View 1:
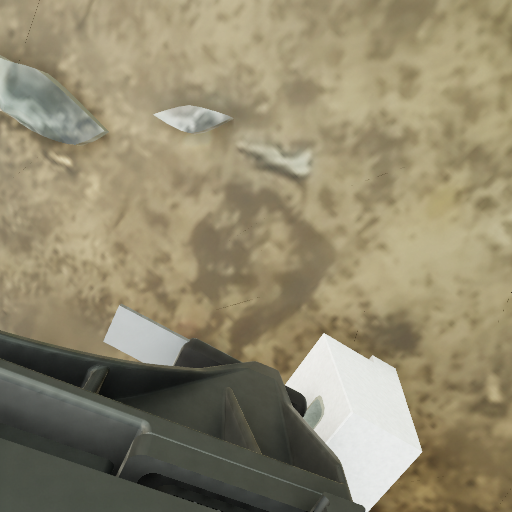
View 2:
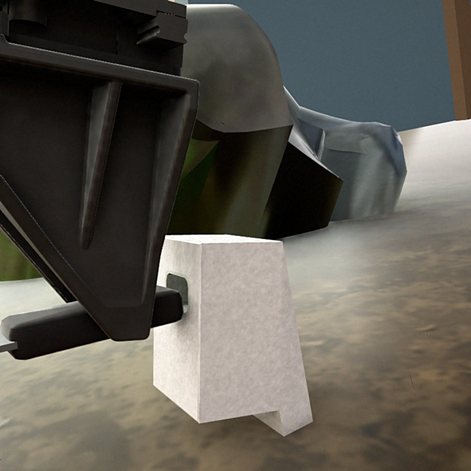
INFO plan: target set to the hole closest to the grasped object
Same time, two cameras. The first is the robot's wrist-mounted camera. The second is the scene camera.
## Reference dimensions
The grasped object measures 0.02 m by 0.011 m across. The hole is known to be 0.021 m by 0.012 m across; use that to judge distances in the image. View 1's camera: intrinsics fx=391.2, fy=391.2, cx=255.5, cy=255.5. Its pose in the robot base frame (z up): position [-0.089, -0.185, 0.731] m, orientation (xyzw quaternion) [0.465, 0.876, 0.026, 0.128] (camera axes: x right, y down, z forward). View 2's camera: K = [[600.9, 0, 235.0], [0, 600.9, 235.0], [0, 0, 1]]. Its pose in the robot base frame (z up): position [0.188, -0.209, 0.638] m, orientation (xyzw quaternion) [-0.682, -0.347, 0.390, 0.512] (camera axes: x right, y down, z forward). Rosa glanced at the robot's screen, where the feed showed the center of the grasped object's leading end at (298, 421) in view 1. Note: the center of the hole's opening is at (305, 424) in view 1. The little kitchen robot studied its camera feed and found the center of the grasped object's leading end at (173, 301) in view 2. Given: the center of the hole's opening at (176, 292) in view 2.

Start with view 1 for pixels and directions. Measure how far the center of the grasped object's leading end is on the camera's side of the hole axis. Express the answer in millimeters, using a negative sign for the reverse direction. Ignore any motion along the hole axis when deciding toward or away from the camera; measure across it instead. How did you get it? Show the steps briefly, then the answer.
View 1: leading end at (298, 421), hole at (305, 424)
View 2: leading end at (173, 301), hole at (176, 292)
Let g be the gap along the axis, d the offset away from view 1's camera, and s the offset downward in view 1
s ≈ 0.3 mm
In view 1 it looks 3.0 mm out along the axis: 0.9 g + 0.43 d = 3.0
In view 2 it looks 2.9 mm across the axis (down is positive): 0.93 d - 0.38 s = 2.9
Solving: g = 1.8 mm, d = 3.2 mm
Answer: -3.2

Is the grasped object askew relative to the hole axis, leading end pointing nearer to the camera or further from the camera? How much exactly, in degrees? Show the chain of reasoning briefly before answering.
If it were straight, the grasped object would be seen about 65° from end-on
It's seen about 75° from end-on
Its back end leans 75 - 65 = 10° further from the camera, so its leading end points nearer to the camera
Answer: 10 degrees nearer
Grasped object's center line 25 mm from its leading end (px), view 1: (244, 392)
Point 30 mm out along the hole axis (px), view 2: (90, 297)
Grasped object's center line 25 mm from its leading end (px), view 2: (104, 316)
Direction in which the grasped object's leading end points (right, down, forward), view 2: [0.84, -0.15, 0.53]
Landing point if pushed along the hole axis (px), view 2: (178, 300)
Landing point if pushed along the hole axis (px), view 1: (302, 423)
